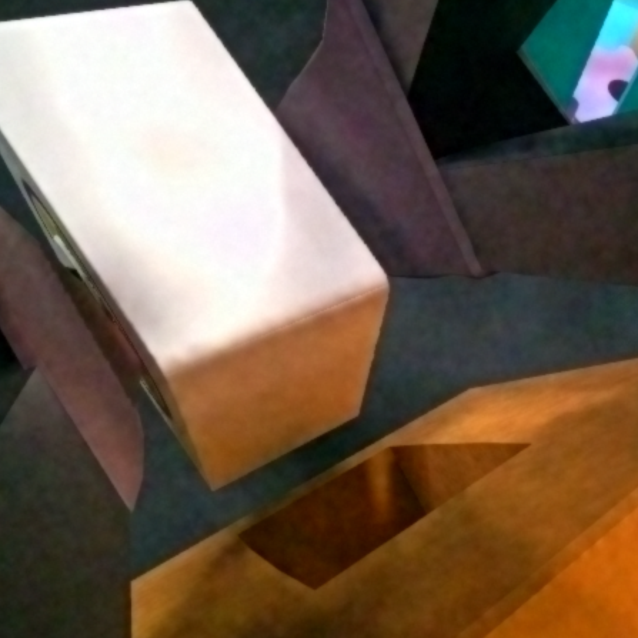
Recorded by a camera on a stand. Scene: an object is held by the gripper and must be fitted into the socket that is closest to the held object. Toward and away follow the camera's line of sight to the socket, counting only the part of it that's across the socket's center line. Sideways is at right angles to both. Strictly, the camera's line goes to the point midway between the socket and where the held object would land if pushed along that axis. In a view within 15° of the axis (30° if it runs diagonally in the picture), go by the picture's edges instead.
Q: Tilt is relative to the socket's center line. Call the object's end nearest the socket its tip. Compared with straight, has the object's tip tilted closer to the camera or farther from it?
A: Closer to the camera.
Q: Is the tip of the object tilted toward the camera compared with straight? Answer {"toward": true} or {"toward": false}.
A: {"toward": true}
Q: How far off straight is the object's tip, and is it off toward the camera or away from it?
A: 21°, toward the camera
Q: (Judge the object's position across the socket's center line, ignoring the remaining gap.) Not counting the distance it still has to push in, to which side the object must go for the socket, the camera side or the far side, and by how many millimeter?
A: To the camera side, 8.6 mm.
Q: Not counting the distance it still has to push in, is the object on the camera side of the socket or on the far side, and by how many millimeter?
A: On the far side, 8.6 mm.
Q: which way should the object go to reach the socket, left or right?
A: right
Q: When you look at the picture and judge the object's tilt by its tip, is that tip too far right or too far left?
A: The tip is too far right.
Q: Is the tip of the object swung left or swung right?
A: It's swung right.
